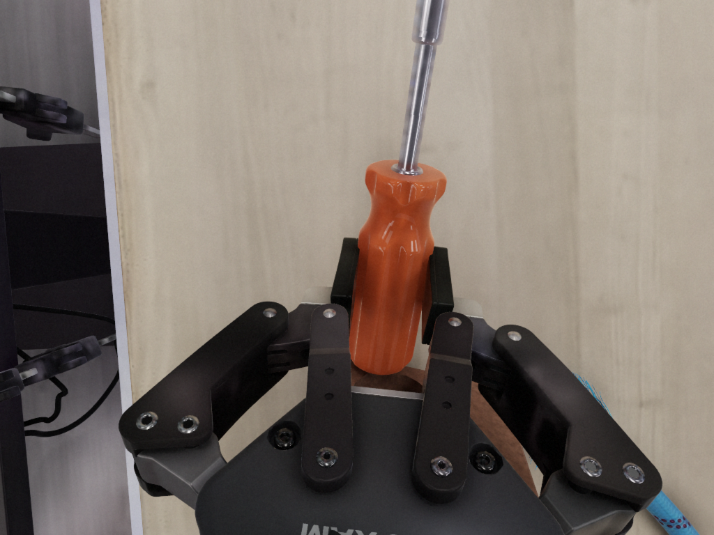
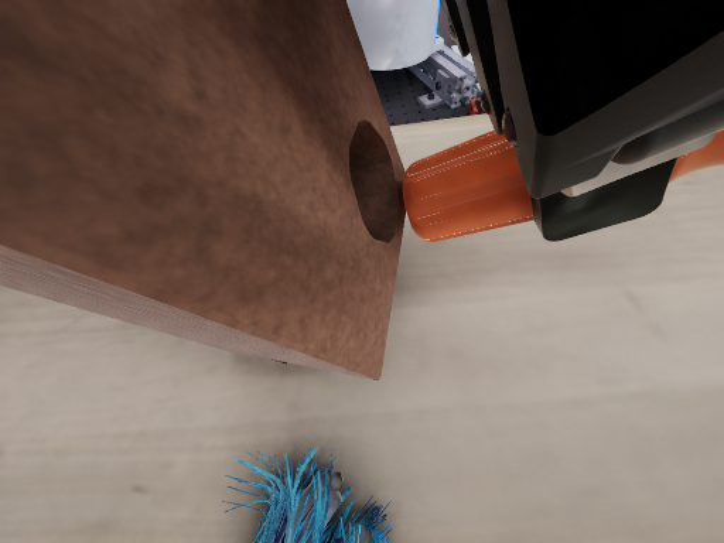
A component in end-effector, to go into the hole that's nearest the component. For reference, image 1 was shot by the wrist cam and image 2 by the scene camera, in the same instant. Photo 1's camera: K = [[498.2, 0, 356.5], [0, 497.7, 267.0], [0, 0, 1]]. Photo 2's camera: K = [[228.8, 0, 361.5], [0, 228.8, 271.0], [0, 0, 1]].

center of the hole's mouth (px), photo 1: (394, 397)
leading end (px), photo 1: (378, 358)
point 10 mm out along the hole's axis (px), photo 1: (400, 378)
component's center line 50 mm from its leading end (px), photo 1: (393, 257)
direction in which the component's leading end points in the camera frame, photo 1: [-0.10, 0.88, 0.46]
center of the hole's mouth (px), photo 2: (379, 186)
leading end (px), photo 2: (411, 207)
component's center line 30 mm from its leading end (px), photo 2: (505, 179)
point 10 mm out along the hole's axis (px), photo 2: (412, 178)
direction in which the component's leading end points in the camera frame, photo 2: [-0.87, 0.17, 0.47]
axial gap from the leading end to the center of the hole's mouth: 4 mm
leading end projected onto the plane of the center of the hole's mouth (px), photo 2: (401, 209)
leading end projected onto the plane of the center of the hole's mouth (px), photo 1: (375, 366)
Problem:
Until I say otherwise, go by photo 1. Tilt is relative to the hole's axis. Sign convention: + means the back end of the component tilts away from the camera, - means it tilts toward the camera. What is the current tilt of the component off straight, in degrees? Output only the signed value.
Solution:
-4.6
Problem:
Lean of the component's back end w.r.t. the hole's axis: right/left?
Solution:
left
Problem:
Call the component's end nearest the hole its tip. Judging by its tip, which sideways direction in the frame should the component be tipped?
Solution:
Left
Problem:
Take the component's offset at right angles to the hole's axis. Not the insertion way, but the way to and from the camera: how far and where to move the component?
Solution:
17 mm closer to the camera
